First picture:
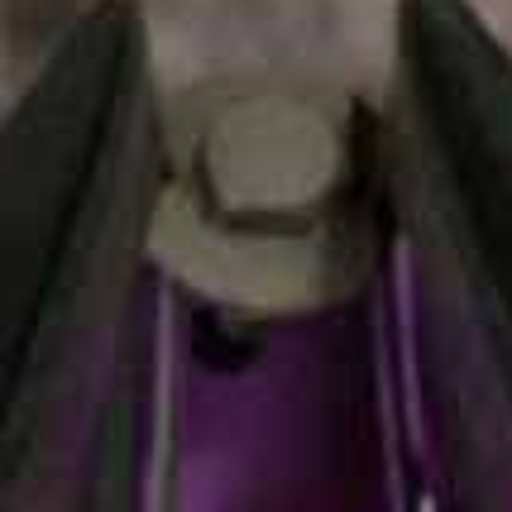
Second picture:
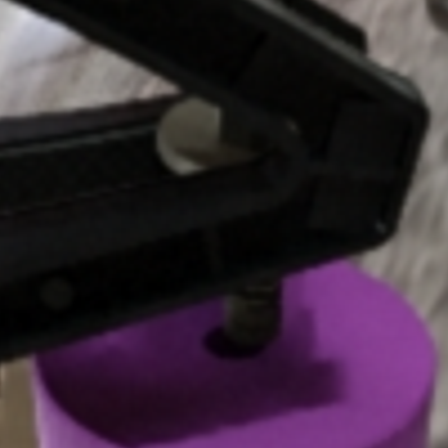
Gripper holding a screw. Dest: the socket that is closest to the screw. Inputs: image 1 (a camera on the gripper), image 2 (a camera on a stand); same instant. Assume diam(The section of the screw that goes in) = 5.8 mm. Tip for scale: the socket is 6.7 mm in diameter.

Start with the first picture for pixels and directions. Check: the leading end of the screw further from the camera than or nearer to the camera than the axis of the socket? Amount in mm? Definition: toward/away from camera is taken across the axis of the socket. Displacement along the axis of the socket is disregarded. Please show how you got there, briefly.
The first picture: leading end at (247, 311), socket at (224, 335)
The second picture: leading end at (252, 335), socket at (234, 341)
Let g be the gap along the axis, d the offset away from the first picture's camera, and s the offset to the right in the first picture
s ≈ 1.6 mm
In the first picture it looks 2.2 mm out along the axis: 0.37 g + 0.93 d - 0.02 s = 2.2
In the second picture it looks 0.6 mm out along the axis: 0.83 g + 0.03 d - 0.56 s = 0.6
Solving: g = 1.7 mm, d = 1.7 mm
Final answer: Further, 1.7 mm

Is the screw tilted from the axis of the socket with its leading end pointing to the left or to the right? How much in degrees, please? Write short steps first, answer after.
Leading end at (247, 311)
20 mm back along its center line: (265, 198)
If it were straight, that would be at (264, 202)
The difference has a component of 0.9 px to the right
At about 14.62 px/mm, that's 0.9 / 14.62 = 0.1 mm
Its tail end leans asin(0.1 / 20) = 0° that way
Final answer: 0°
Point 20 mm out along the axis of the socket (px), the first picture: (237, 231)
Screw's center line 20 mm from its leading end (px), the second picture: (262, 156)
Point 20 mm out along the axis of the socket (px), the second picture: (238, 165)
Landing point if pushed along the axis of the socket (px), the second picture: (252, 350)
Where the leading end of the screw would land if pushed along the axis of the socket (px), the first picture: (246, 319)
